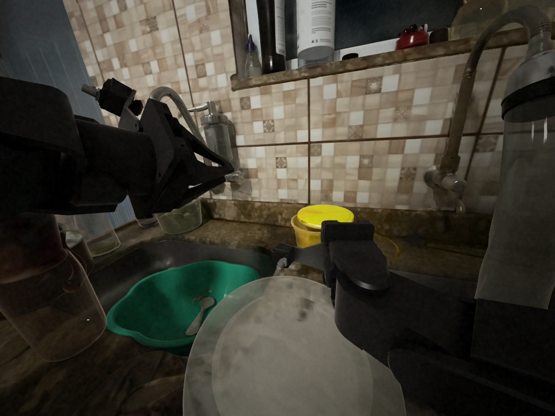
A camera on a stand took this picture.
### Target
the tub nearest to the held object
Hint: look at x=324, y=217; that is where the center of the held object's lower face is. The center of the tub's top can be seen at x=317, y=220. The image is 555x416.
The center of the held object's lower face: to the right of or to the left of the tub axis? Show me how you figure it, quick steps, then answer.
Lower end at x=324, y=217, tub at x=317, y=220
Gap along the axis ≈ 6.2 mm
Pushed straight on, it lands at x=324, y=220
Its miss has a component of 7.5 px to the right
Scale that way ≈ 0.47 px/mm
Offset = 7.5 / 0.47 = 16.0 mm
Final answer: right

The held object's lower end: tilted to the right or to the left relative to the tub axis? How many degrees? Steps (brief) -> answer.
Lower end at x=324, y=217
10 mm back along its center line: x=324, y=213
If it were straight, that would be at x=324, y=213
The difference has a component of 0.0 px to the right
At about 0.48 px/mm, that's 0.0 / 0.48 = 0.0 mm
Its upper end leans asin(0.0 / 10) = 0° that way
Final answer: 0°
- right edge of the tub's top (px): x=344, y=220
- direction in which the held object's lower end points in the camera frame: [0.06, 0.94, 0.35]
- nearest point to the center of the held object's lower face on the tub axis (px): x=317, y=217
